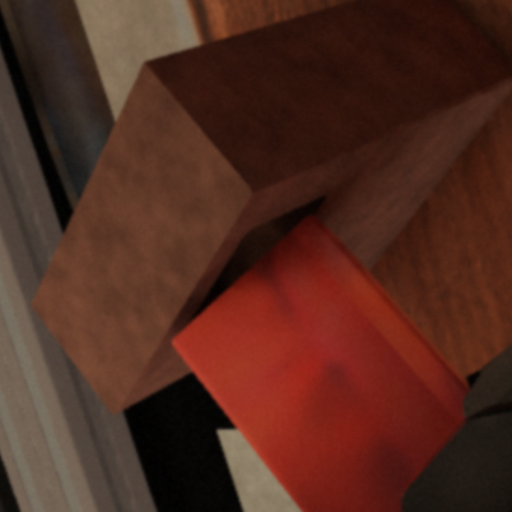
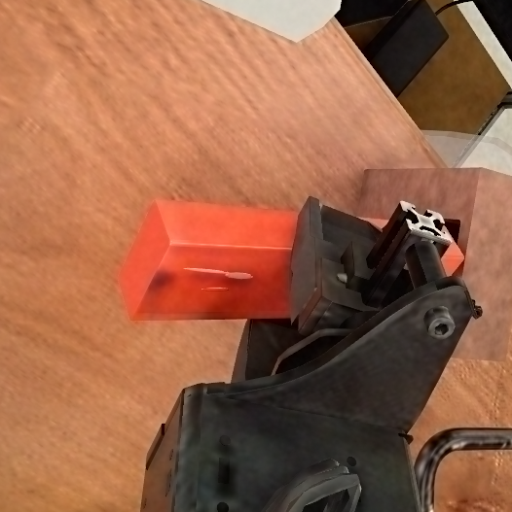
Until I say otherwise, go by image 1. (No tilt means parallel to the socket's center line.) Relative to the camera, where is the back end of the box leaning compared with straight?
Toward the camera

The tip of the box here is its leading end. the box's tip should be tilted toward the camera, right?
yes

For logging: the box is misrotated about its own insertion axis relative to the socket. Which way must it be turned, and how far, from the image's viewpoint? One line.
counterclockwise 41.6 degrees

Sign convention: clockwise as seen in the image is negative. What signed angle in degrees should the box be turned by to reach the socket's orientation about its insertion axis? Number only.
41.6

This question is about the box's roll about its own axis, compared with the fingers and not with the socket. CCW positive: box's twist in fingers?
-5.5°

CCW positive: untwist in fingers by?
+5.5°

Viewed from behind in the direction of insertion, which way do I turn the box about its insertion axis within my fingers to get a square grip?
Anticlockwise

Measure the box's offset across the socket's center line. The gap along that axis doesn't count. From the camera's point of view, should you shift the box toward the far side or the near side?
The far side

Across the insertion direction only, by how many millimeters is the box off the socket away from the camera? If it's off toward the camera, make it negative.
-3 mm
